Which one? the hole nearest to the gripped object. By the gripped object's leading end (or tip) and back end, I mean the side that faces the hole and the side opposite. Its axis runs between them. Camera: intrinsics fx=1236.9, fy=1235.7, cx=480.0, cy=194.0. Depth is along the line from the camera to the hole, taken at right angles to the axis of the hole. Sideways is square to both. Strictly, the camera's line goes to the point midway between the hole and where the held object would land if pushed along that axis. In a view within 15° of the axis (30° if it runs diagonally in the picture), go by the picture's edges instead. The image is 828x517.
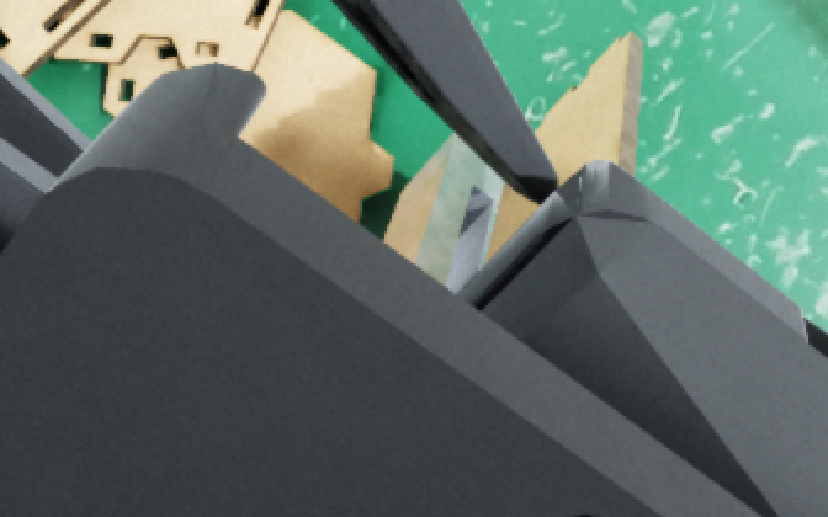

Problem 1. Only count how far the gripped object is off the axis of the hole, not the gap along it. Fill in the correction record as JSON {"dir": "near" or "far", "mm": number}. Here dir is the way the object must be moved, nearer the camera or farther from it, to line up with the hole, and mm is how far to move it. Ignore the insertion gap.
{"dir": "near", "mm": 6.9}
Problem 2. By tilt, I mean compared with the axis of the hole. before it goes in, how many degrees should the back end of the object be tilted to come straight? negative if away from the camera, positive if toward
-3°
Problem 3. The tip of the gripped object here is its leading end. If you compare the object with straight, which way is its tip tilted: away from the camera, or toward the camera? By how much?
Away from the camera, 3 degrees
